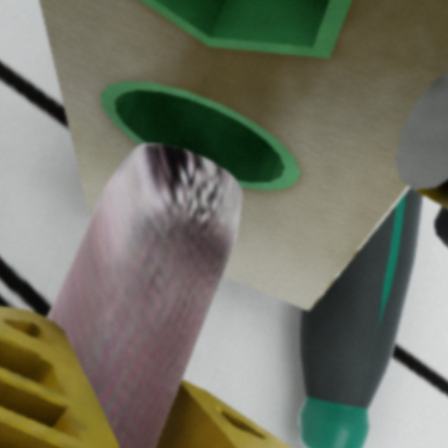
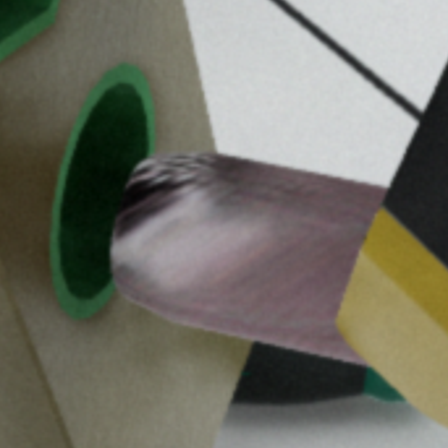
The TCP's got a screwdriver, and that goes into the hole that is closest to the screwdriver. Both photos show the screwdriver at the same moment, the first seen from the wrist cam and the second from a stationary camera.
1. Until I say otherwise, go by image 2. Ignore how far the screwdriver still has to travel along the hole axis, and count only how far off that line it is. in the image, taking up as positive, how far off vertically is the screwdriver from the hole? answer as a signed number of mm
-2.8 mm
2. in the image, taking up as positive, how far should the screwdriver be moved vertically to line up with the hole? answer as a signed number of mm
+2.8 mm
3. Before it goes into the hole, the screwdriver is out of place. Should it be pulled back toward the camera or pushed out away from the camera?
Pulled back
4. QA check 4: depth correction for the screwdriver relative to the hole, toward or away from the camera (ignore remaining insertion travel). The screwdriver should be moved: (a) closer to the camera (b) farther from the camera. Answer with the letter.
a
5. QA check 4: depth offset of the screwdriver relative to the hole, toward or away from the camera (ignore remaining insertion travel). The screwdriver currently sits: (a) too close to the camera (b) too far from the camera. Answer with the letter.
b
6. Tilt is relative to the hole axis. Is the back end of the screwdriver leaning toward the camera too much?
No
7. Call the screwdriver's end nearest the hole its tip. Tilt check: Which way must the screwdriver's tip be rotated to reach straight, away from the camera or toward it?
The tip must be rotated 2° away from the camera.
